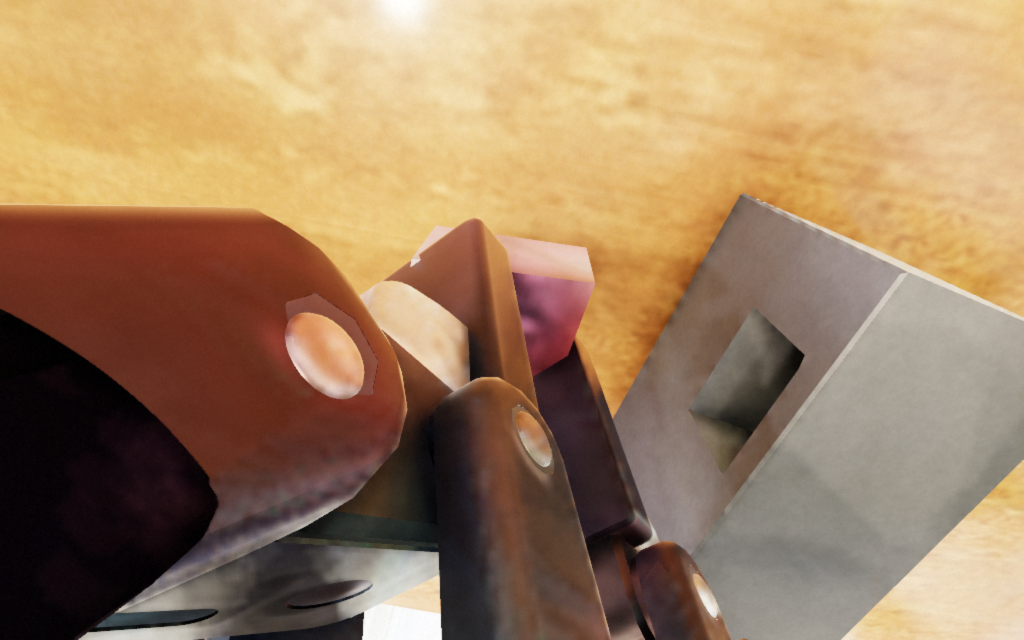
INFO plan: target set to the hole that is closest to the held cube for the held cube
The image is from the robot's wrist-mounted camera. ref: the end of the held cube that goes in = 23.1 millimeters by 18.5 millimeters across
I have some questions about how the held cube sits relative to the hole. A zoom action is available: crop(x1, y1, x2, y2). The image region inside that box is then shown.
crop(420, 110, 910, 600)
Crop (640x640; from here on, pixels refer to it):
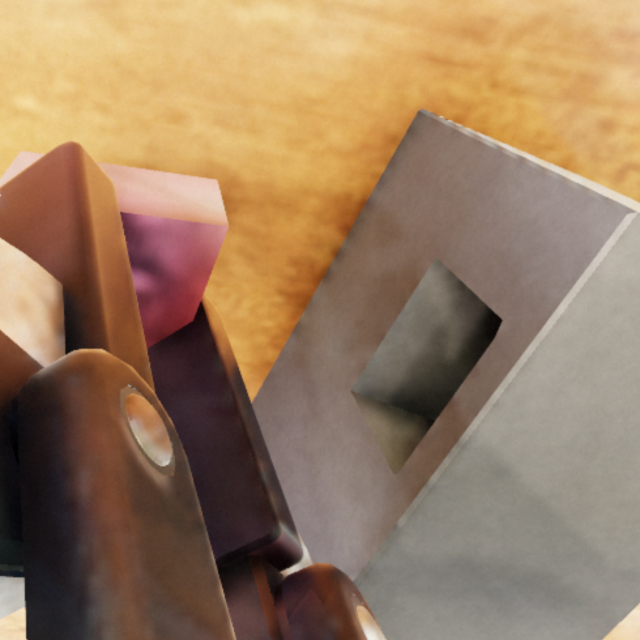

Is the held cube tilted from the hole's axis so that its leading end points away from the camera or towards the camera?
Towards

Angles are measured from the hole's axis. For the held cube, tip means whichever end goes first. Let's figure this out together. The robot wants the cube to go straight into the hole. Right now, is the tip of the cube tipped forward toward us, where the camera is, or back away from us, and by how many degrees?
Forward toward us, 3.6 degrees.

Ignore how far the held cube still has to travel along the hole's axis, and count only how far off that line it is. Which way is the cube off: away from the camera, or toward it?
away

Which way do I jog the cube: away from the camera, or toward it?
toward

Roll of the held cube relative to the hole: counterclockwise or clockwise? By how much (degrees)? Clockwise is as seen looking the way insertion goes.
Clockwise, 1.3°

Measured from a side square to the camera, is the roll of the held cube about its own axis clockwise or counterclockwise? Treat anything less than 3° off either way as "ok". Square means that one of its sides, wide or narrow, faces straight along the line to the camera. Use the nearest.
Clockwise

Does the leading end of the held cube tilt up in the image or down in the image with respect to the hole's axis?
Up

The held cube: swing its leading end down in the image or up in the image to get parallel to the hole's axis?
Down
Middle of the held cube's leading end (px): (193, 280)
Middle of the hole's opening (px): (416, 361)
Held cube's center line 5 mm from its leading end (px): (156, 270)
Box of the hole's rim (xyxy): [350, 256, 505, 477]
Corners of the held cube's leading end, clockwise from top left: (217, 179), (229, 226), (166, 389), (166, 321)
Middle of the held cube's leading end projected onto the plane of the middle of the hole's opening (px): (406, 359)
